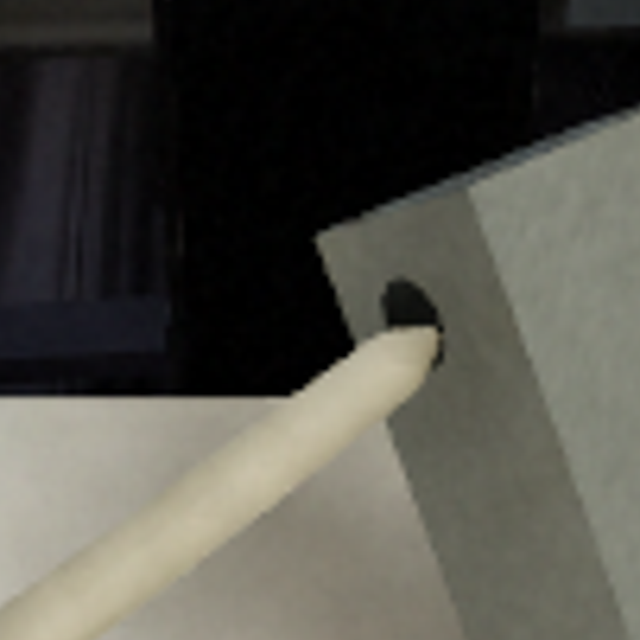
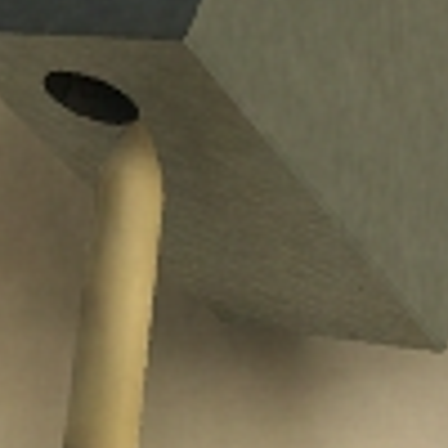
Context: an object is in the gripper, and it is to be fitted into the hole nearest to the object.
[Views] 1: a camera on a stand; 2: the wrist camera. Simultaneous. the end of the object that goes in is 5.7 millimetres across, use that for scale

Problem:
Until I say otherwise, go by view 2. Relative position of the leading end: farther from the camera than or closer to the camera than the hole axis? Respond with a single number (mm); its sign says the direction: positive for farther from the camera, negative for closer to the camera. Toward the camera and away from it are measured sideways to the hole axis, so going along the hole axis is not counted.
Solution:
-2.2
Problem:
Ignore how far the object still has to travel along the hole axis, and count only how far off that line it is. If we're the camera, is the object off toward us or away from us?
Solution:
toward us
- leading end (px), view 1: (430, 337)
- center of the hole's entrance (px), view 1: (413, 324)
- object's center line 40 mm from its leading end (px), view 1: (88, 593)
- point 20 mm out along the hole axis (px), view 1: (222, 412)
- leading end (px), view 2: (136, 127)
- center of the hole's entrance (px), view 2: (90, 98)
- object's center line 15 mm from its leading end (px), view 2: (116, 301)
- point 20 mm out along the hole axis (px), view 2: (4, 314)
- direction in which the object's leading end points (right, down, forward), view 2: [0.12, -0.94, 0.32]
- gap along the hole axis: 1.9 mm
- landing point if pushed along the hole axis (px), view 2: (143, 108)
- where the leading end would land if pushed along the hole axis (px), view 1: (447, 329)
